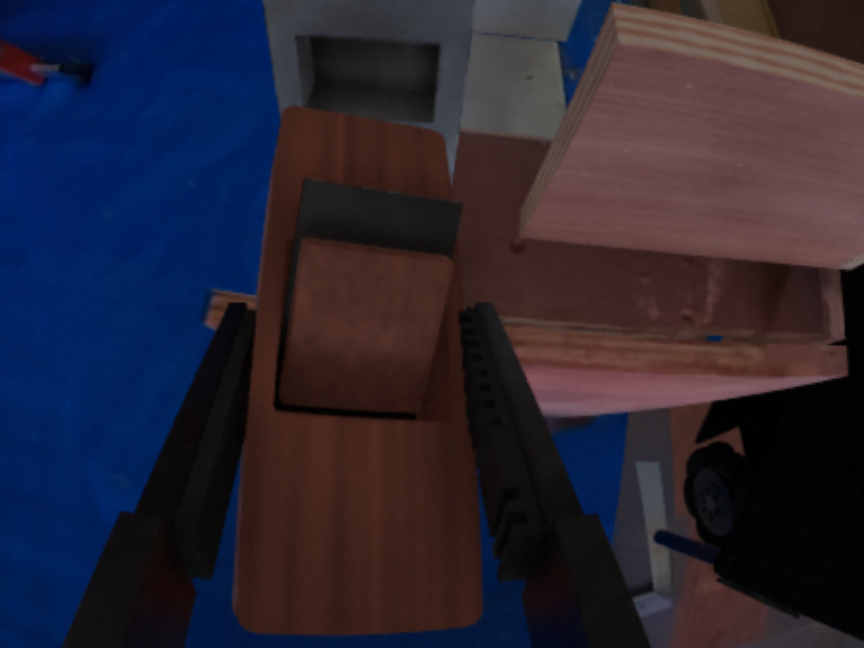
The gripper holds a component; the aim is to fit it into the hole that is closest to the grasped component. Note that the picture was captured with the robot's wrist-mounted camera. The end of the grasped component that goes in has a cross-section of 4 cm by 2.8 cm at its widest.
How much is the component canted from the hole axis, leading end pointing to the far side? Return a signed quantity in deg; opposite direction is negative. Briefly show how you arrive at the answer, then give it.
If it were straight, the component would be seen about 45° from end-on
It's seen about 48° from end-on
Its rear end leans 48 - 45 = 3° to the far side, so its leading end points to the near side
Answer: -3

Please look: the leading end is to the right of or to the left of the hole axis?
Right

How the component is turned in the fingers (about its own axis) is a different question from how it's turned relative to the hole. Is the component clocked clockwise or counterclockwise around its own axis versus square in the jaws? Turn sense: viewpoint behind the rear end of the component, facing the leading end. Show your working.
Across its leading end, its midline runs from x=276, y=143 to x=425, y=167
Square in the fingers, that would run from x=276, y=155 to x=429, y=155
So it's rolled about 14° clockwise
Answer: Clockwise

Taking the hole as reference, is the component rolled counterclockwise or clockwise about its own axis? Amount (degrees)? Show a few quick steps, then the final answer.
Across its leading end, its midline runs from x=276, y=143 to x=425, y=167
Matched to the hole, that would run from x=276, y=156 to x=429, y=154
So it's rolled about 15° clockwise
Answer: Clockwise, 15°

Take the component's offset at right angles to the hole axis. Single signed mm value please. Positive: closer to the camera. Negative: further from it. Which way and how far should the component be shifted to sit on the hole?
3.0

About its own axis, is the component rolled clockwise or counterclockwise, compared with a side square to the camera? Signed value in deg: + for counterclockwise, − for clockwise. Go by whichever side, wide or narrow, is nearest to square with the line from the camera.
-13

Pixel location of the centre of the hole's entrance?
x=367, y=79

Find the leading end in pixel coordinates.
x=352, y=155

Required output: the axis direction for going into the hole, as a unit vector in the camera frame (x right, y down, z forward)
[0.16, -0.76, 0.63]

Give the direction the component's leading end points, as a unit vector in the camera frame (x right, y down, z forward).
[0.01, -0.82, 0.58]

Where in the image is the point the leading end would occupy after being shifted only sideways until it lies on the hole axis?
x=351, y=146

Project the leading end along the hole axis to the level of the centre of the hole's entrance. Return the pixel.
x=368, y=88

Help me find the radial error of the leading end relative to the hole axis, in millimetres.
3.2 mm
